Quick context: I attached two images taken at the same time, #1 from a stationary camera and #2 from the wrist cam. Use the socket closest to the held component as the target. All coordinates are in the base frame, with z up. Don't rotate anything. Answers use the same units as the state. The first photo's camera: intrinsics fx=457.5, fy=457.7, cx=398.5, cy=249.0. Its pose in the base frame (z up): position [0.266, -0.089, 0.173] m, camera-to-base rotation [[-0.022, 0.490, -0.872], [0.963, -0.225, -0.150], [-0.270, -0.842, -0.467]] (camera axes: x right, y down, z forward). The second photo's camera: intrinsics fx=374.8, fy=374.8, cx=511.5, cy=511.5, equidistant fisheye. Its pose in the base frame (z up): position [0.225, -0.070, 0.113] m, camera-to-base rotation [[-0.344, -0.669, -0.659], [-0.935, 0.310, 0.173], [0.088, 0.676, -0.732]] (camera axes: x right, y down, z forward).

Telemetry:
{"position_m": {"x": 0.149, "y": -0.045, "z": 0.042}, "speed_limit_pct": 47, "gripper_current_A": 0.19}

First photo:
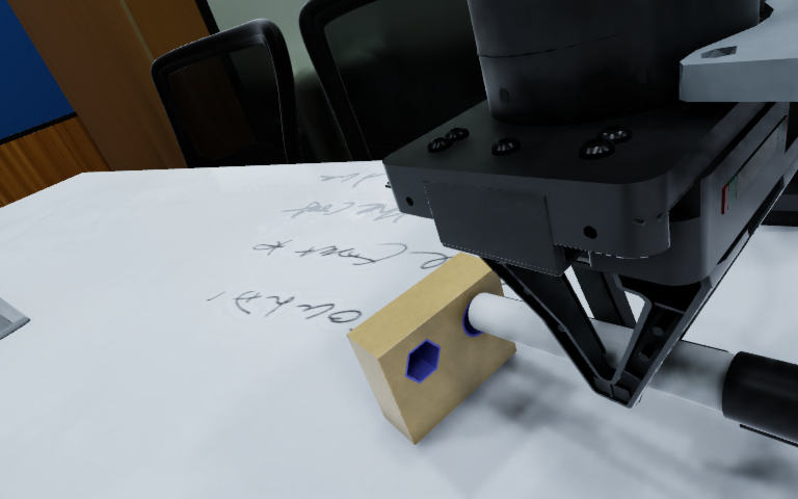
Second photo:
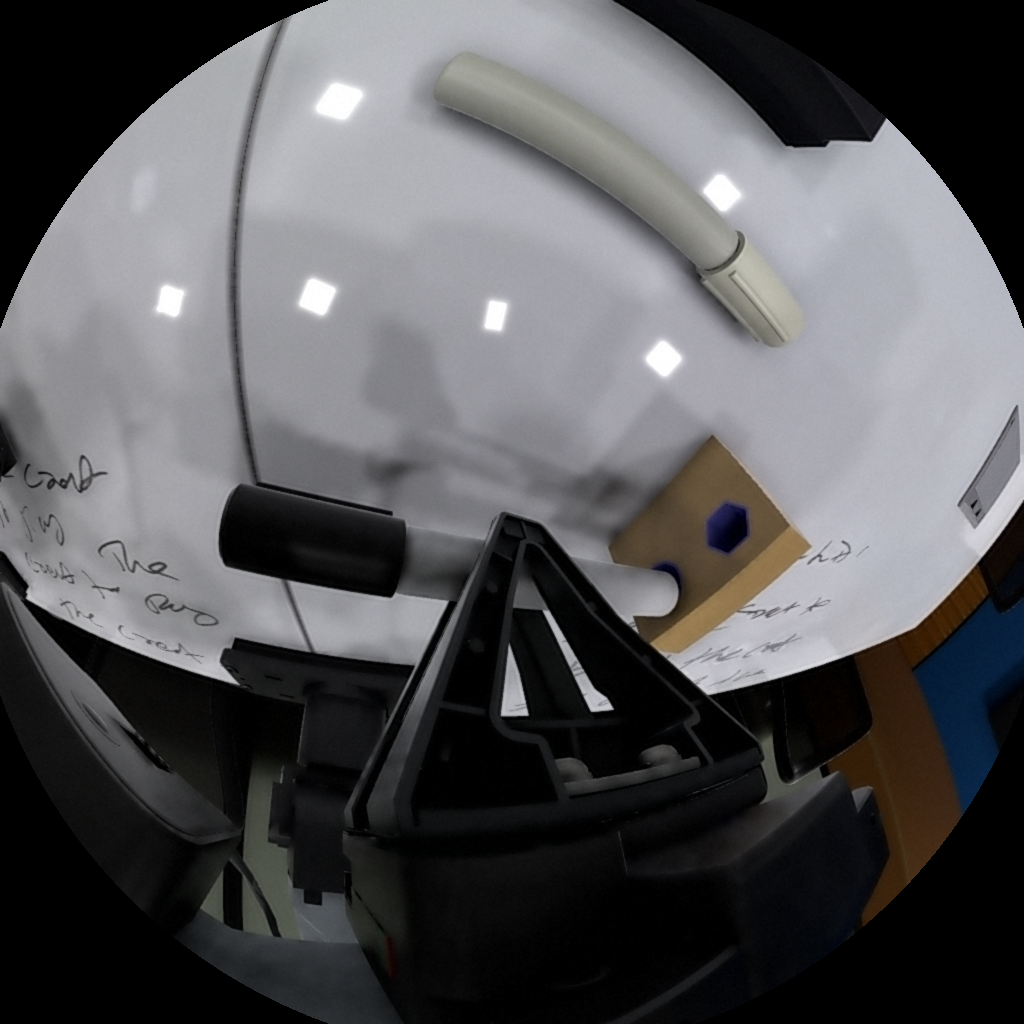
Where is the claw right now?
{"x": 0.149, "y": -0.045, "z": 0.042}
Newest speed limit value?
47%
